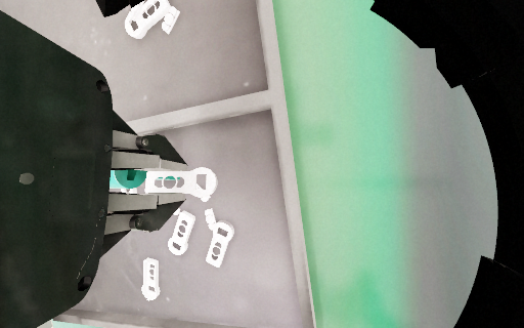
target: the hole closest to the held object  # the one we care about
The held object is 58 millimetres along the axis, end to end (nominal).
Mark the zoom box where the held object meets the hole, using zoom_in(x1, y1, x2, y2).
zoom_in(120, 110, 250, 240)
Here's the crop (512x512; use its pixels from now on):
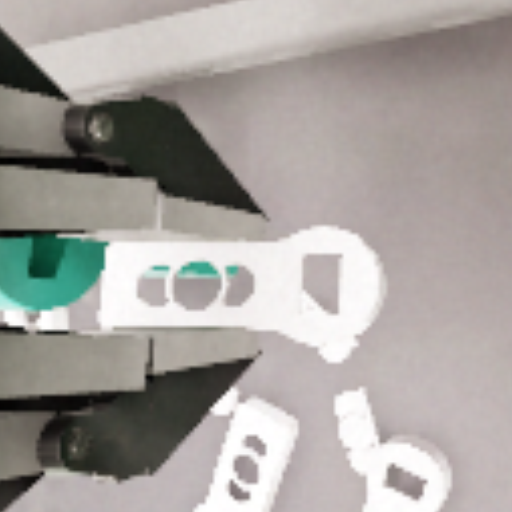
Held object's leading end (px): (112, 286)
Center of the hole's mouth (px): (50, 236)
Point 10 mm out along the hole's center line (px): (85, 236)
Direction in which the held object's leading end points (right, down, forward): [-1.00, 0.00, 0.02]
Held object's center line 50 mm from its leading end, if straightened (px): (317, 287)
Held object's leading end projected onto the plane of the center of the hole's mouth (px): (37, 286)
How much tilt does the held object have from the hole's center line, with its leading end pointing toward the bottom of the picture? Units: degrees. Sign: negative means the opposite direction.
0
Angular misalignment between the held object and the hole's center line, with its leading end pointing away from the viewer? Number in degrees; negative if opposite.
-15
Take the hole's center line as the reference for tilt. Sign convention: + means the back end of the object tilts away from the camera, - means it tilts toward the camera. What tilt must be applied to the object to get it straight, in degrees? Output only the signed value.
-15
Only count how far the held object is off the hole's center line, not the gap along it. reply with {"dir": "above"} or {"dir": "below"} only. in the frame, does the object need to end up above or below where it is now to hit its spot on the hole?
{"dir": "above"}
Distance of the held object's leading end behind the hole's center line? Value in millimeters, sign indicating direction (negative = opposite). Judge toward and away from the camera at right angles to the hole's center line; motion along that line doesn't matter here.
-2.9
